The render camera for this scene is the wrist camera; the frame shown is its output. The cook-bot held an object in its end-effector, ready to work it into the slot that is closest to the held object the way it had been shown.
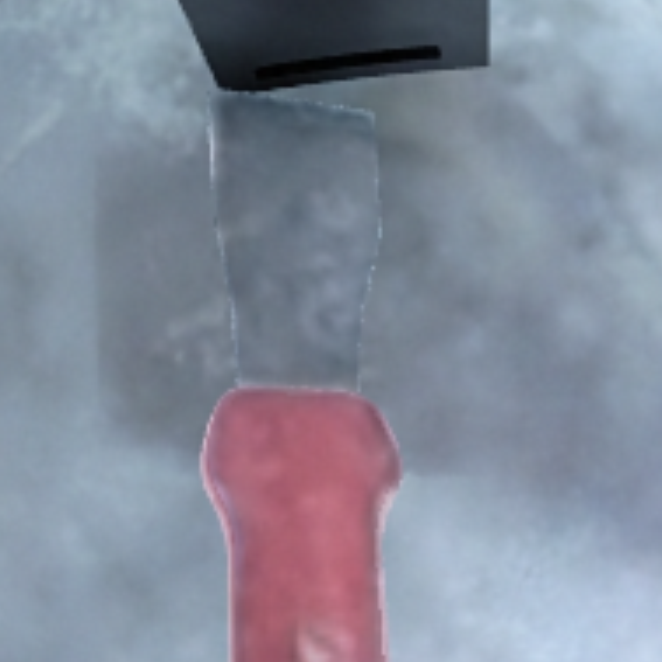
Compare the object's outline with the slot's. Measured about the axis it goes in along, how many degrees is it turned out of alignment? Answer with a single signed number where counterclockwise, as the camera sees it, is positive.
-26.2 degrees
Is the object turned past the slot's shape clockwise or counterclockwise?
clockwise
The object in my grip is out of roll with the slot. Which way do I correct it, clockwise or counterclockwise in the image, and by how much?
Counterclockwise, by 26.2°.
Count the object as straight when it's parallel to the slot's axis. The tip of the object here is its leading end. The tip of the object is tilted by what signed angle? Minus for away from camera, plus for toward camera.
+2.5°
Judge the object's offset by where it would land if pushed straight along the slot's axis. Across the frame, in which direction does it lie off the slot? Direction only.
left
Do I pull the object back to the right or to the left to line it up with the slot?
right
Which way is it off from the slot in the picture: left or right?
Left
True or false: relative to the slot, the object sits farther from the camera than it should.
True
